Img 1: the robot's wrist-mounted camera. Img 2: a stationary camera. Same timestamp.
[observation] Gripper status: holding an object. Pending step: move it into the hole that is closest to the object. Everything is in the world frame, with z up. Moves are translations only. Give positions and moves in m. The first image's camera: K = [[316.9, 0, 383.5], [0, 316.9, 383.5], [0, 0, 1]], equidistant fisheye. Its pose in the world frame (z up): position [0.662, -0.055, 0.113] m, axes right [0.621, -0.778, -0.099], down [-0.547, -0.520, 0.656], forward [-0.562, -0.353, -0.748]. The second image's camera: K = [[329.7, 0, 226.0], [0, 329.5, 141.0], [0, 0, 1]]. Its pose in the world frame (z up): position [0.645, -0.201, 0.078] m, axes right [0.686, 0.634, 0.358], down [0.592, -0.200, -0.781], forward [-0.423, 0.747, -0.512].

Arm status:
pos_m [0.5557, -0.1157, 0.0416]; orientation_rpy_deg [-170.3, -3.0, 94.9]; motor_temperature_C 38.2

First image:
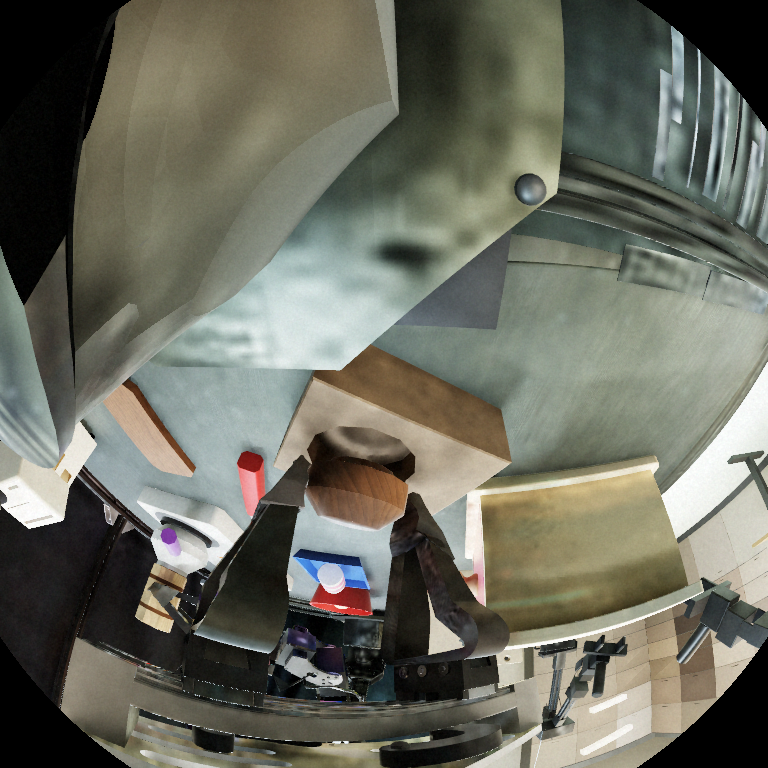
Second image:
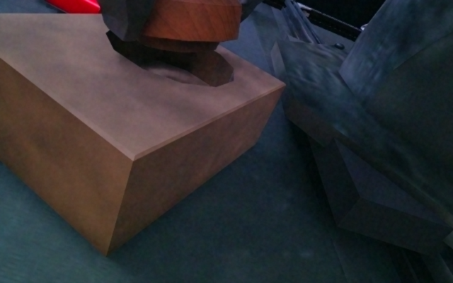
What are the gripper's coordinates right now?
[0.5557, -0.1157, 0.0416]
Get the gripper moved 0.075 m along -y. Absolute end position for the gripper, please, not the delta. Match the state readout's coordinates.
[0.5557, -0.1907, 0.0416]
